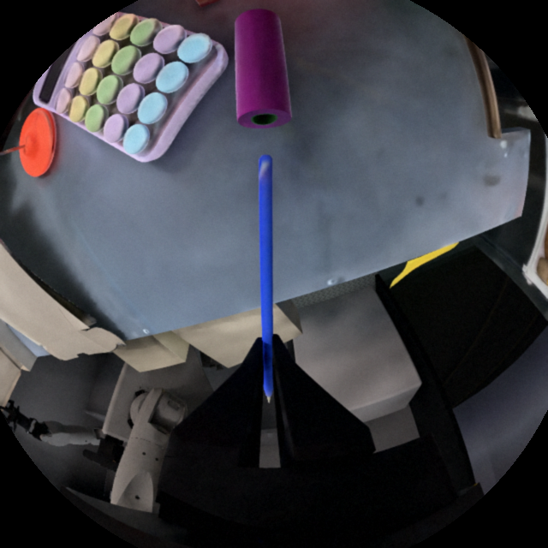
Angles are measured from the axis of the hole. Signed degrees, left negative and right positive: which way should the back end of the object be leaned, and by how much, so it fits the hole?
+4°
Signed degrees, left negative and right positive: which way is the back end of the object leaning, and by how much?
-4°
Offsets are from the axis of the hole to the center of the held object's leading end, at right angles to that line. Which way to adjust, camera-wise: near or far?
Near.
